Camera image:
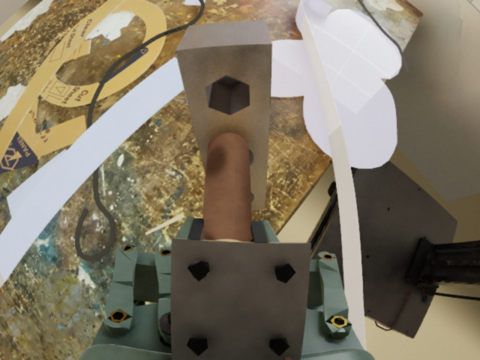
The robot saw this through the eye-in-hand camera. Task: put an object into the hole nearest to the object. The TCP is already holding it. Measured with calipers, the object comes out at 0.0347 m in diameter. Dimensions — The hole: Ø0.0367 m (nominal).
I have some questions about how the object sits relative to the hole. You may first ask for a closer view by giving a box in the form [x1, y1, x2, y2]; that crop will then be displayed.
[100, 70, 320, 290]
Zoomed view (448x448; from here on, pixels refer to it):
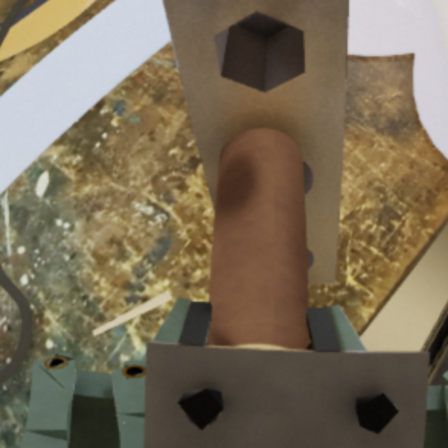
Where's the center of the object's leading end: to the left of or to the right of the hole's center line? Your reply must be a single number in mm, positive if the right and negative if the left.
-5.9
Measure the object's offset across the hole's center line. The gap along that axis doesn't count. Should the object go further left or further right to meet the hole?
right
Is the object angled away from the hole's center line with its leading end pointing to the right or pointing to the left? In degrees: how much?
left, 1°
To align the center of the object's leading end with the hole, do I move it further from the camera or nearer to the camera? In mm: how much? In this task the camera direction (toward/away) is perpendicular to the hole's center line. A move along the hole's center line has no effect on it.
further, 22.3 mm
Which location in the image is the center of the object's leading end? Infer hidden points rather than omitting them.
(261, 153)
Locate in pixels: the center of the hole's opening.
(273, 179)
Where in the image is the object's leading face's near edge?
(262, 126)
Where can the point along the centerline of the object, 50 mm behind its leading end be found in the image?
(259, 255)
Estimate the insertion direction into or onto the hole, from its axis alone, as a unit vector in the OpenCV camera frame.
[0.00, -0.81, 0.59]
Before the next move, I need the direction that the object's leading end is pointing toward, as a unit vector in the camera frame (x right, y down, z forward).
[-0.01, -0.82, 0.57]
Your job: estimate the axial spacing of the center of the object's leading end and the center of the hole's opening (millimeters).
5.0 mm
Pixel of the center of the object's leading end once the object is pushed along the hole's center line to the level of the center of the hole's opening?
(261, 144)
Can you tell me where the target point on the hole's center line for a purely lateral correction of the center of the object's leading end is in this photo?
(273, 187)
